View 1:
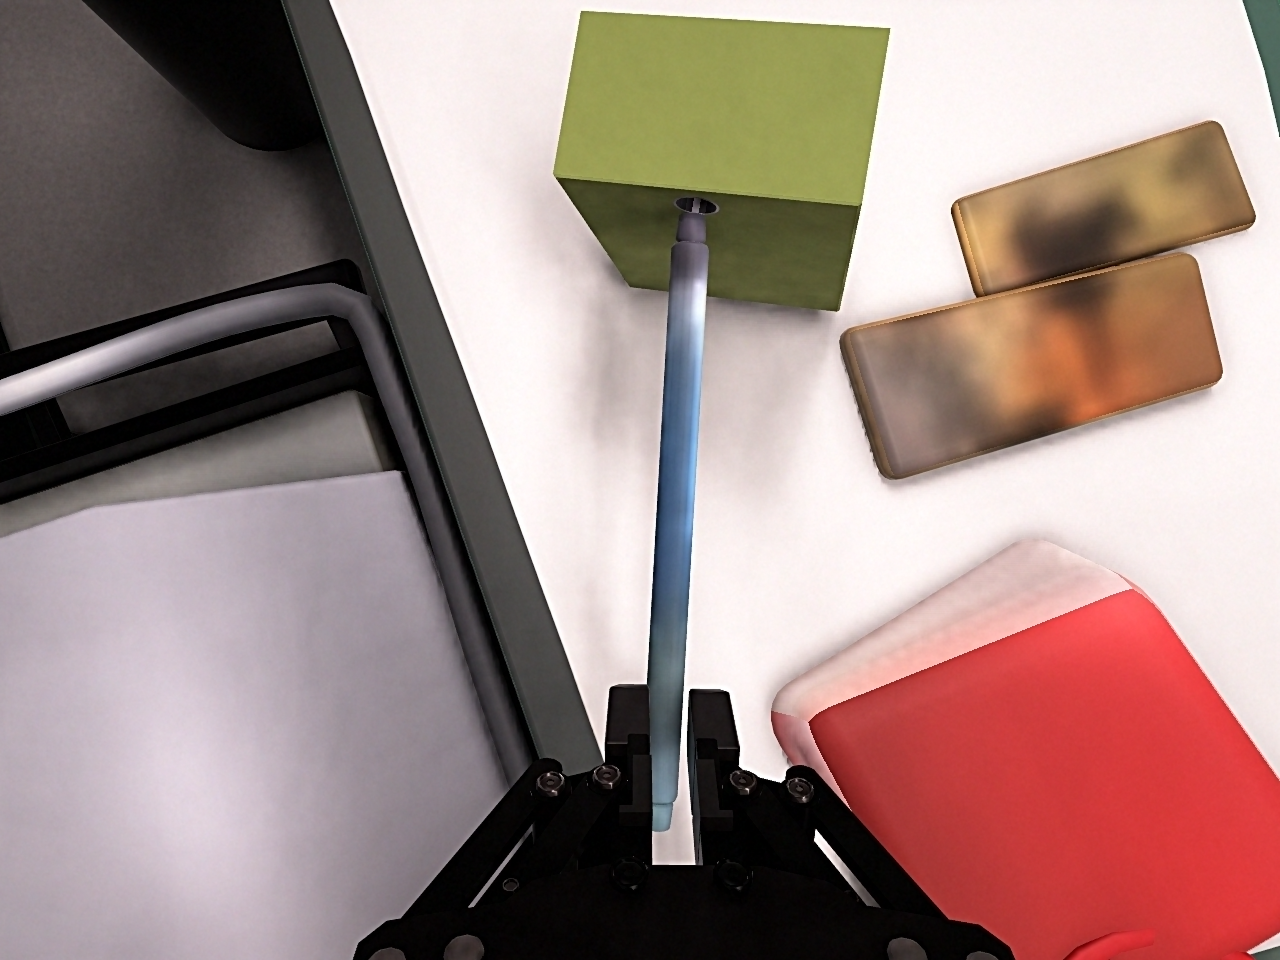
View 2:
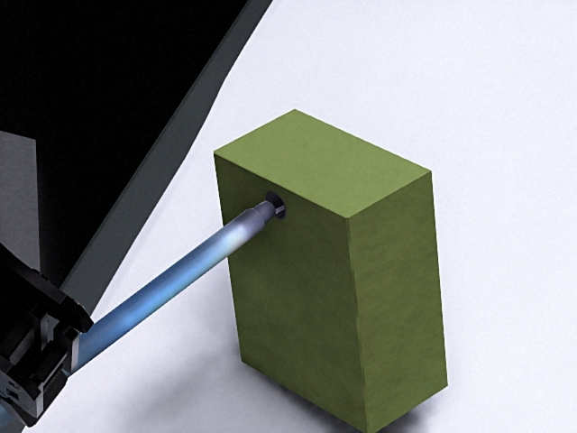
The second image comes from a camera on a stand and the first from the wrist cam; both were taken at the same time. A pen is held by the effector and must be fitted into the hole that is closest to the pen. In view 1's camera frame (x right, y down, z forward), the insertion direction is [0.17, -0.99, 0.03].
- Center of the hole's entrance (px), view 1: (696, 205)
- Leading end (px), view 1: (692, 216)
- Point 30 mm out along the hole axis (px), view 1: (673, 344)
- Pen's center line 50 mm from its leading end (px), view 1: (678, 450)
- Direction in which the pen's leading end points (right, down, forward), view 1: [0.06, -1.00, -0.03]
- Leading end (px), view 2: (269, 208)
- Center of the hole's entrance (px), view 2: (275, 205)
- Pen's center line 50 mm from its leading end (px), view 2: (158, 292)
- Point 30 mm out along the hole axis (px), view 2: (202, 245)
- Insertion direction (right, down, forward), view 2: [0.74, -0.41, 0.53]
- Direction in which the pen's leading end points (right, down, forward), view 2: [0.66, -0.51, 0.55]
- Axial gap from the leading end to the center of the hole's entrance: 2 mm
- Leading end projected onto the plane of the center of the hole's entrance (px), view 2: (274, 205)
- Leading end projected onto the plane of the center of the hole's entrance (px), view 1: (693, 205)
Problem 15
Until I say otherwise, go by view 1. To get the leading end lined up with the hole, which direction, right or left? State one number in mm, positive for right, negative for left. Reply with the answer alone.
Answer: 1
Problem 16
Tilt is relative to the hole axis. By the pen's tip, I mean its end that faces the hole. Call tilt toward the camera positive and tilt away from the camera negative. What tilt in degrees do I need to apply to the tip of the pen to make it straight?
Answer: -3°
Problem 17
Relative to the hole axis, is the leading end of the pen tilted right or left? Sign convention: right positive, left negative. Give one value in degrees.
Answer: -6
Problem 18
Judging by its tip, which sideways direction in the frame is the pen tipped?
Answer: Left
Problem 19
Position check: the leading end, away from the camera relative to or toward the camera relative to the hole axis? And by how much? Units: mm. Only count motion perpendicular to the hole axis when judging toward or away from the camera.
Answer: 0 mm
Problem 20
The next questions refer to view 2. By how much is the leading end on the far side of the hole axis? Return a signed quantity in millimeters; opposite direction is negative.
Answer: 1
